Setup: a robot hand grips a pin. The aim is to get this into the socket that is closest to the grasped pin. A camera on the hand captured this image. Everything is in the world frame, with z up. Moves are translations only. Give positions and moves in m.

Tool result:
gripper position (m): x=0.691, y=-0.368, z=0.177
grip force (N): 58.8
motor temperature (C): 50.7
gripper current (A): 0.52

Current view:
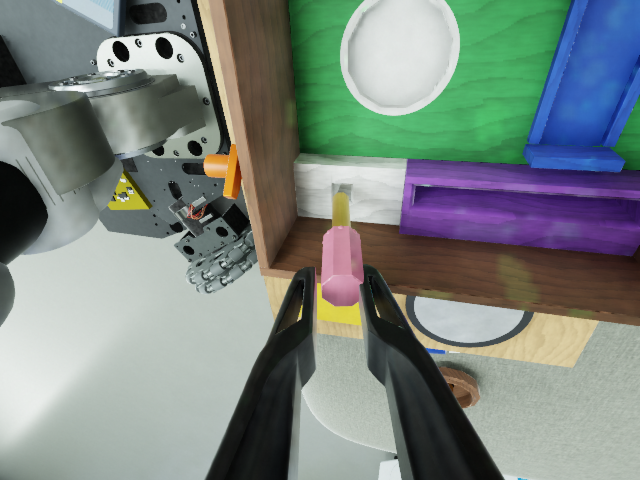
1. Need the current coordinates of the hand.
x=0.691, y=-0.368, z=0.177
